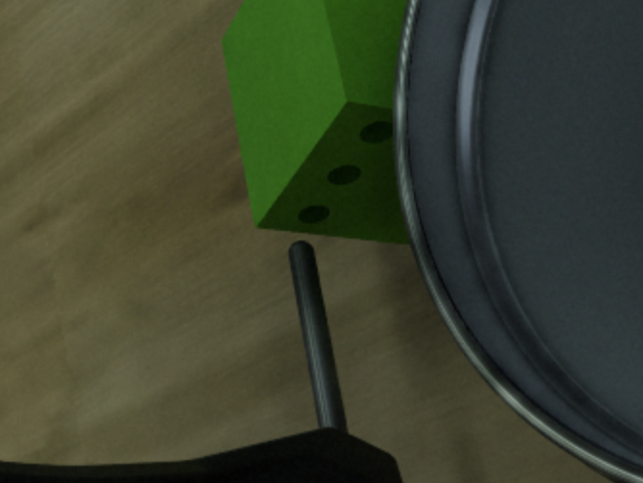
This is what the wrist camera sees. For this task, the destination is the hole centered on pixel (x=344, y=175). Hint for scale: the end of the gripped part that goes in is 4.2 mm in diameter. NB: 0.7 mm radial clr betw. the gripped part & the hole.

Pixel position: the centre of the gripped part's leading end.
(299, 245)
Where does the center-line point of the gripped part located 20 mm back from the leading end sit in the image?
(319, 355)
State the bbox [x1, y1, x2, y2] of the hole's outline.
[327, 164, 361, 185]
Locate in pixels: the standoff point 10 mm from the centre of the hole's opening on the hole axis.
(355, 226)
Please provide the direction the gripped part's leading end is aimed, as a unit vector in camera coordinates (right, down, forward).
[-0.16, -0.89, 0.43]
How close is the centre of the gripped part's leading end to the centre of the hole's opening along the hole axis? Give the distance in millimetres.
9 mm
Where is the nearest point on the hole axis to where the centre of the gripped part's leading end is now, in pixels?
(354, 223)
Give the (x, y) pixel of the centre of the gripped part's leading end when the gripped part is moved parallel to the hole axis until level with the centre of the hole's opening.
(290, 197)
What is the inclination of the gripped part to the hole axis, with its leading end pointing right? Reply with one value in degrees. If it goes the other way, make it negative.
+1
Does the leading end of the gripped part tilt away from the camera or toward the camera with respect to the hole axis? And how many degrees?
0°
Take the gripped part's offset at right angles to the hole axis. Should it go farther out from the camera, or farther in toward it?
Farther in toward the camera, 3 mm.
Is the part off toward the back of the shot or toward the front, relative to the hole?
Toward the back
